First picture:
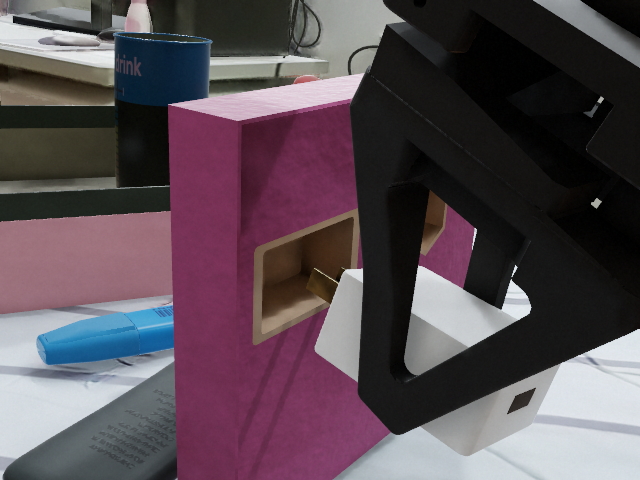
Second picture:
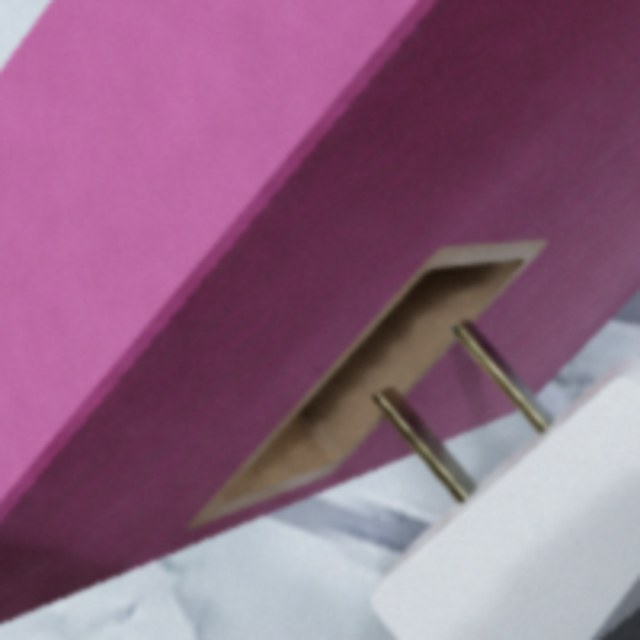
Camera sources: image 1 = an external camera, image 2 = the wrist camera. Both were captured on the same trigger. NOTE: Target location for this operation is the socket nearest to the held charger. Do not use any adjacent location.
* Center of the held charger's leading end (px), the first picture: [324, 276]
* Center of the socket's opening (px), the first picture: [310, 272]
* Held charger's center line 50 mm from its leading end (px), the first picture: [469, 367]
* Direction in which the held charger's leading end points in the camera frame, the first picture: [-0.72, -0.42, 0.56]
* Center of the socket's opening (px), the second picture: [378, 376]
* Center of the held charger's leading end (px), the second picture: [419, 357]
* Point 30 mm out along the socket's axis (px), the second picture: [538, 570]
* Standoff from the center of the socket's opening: 1.5 mm
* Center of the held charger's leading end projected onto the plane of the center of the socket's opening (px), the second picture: [412, 348]
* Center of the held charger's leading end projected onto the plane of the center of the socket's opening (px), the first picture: [320, 275]

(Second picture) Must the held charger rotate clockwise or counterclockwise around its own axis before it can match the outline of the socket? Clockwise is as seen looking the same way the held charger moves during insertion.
Counterclockwise

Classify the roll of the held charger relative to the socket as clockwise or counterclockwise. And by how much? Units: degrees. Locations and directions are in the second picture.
Clockwise, 15°

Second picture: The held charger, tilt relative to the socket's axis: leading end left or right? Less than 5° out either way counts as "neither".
neither

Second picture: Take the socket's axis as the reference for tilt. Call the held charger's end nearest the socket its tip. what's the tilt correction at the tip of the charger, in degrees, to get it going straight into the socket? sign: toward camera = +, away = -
-10°

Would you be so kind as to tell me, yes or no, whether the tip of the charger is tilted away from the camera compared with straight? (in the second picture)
No

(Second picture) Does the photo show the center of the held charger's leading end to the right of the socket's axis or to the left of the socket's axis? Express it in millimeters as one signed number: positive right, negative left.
5.2

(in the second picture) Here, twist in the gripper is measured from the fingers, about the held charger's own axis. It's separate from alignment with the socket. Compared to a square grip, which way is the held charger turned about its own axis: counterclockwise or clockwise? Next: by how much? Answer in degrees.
Clockwise, 10°
